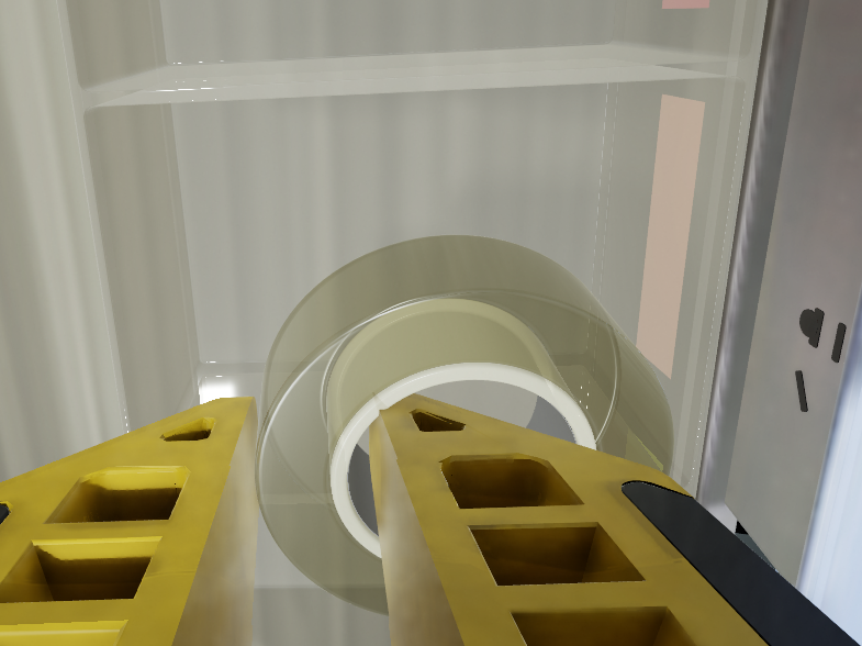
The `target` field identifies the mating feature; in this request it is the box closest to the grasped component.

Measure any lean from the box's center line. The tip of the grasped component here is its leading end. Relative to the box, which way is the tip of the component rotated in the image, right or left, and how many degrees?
Left, 1.7 degrees
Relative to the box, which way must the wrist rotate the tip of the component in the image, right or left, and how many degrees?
Right, 1.7 degrees
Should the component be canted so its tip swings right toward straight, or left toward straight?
Right
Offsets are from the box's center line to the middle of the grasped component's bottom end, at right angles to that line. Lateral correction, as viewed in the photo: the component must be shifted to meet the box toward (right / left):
Left
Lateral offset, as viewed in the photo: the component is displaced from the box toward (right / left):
Right
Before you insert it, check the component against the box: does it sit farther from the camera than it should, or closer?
Farther
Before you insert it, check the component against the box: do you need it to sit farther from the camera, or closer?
Closer
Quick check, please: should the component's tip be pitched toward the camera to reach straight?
No
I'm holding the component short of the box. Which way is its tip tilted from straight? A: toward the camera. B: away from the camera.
A
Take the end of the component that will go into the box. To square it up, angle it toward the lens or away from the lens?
Away from the lens
